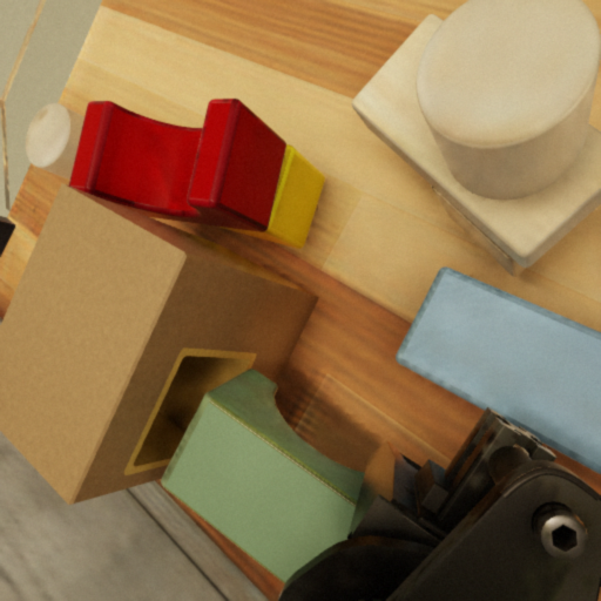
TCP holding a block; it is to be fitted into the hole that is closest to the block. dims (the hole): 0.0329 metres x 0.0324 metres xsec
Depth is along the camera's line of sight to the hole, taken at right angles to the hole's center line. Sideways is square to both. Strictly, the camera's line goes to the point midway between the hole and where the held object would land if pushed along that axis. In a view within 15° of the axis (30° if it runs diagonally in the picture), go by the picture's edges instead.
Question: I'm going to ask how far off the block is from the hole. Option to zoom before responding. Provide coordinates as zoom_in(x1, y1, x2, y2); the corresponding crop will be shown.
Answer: zoom_in(70, 240, 390, 560)
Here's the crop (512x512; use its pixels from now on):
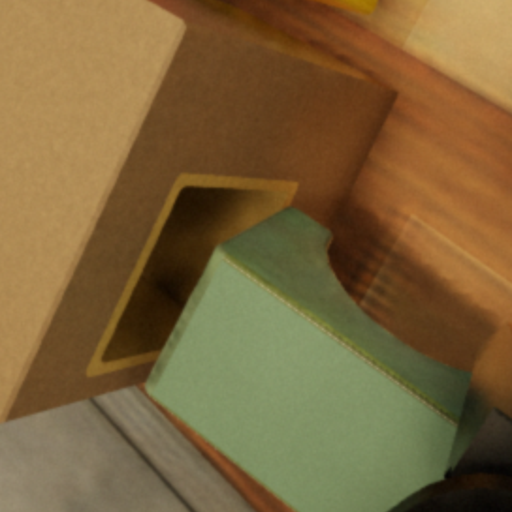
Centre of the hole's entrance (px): [203, 269]
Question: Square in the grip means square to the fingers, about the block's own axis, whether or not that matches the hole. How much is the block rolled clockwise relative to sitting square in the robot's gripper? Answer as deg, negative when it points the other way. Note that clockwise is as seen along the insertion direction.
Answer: -8
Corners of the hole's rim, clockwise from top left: [182, 185], [290, 190], [220, 335], [98, 364]
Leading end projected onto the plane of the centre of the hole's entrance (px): [200, 273]
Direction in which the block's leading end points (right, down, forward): [-0.82, -0.52, 0.23]
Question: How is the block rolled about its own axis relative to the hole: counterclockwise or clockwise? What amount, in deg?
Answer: 8 degrees counterclockwise
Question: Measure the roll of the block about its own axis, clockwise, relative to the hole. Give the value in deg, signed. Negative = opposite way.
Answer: -8
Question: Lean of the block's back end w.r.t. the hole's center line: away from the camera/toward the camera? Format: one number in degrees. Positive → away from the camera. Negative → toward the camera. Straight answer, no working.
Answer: +14
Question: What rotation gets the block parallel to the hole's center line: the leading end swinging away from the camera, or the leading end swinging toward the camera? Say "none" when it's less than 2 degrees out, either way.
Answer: Away
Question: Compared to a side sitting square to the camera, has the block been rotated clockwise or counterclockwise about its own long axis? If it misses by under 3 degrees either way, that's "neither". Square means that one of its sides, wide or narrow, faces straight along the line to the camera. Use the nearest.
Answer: Counterclockwise
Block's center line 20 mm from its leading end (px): [311, 356]
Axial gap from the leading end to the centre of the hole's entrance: 5 mm
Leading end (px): [219, 288]
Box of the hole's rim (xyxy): [98, 185, 290, 364]
